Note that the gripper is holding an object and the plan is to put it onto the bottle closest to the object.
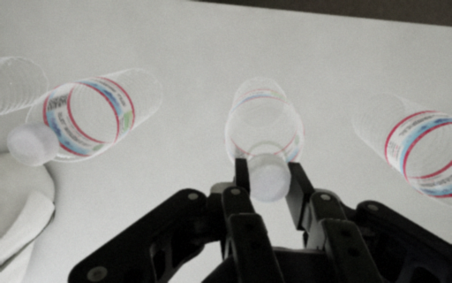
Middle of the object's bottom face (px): (265, 174)
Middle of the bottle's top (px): (267, 168)
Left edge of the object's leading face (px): (242, 177)
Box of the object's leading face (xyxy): [242, 152, 289, 194]
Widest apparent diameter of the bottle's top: 37 px
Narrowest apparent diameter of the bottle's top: 33 px
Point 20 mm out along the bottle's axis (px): (269, 184)
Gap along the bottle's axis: 0.2 cm
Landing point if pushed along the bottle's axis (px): (265, 172)
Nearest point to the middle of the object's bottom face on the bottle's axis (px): (267, 169)

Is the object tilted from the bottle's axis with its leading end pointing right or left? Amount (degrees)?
3 degrees left

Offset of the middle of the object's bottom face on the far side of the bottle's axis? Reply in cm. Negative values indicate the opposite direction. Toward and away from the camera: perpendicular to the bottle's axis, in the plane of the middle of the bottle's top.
0.3

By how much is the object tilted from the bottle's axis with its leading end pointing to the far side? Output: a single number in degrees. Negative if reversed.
0
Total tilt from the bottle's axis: 3 degrees
